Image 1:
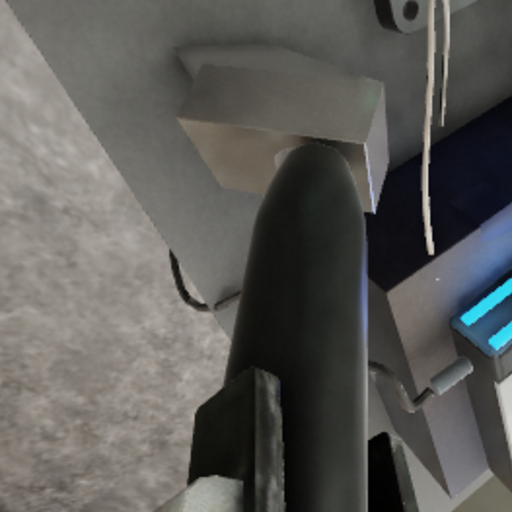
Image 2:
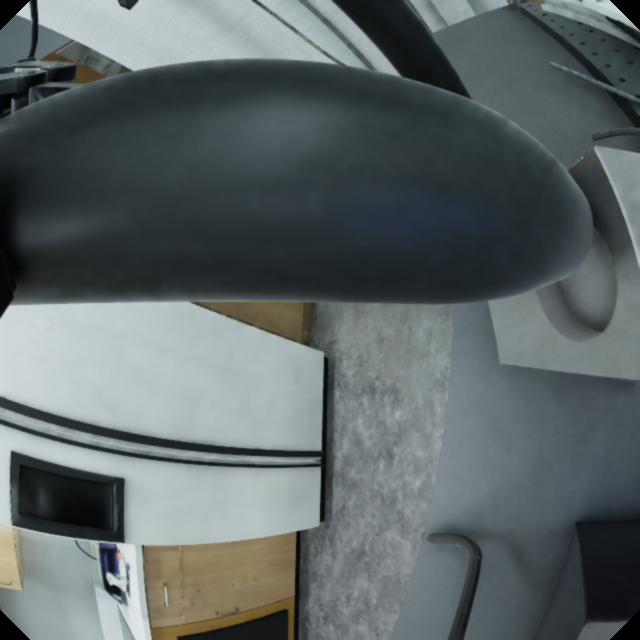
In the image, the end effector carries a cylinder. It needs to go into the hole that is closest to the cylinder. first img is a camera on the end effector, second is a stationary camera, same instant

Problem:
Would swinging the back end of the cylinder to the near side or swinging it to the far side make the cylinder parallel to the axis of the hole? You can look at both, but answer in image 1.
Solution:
far side

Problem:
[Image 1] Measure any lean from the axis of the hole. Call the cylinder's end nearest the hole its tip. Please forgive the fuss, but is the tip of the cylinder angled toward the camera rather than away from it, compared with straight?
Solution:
No

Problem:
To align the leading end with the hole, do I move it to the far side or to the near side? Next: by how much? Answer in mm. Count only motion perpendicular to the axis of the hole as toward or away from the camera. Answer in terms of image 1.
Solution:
12.9 mm to the far side

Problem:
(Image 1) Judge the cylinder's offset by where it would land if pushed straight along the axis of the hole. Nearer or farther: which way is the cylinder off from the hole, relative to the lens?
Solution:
Nearer

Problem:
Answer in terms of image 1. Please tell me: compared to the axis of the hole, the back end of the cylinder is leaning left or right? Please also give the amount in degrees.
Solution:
10° right

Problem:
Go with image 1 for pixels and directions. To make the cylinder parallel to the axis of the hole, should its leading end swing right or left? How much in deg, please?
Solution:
10° right
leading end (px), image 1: [316, 166]
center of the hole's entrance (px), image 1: [313, 172]
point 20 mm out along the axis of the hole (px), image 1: [299, 214]
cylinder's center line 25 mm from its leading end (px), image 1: [311, 215]
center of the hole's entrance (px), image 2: [569, 278]
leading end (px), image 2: [554, 229]
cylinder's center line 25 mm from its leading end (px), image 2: [481, 207]
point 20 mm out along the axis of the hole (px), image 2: [512, 291]
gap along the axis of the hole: 4.7 mm
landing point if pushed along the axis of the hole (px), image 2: [566, 227]
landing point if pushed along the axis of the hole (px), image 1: [319, 156]
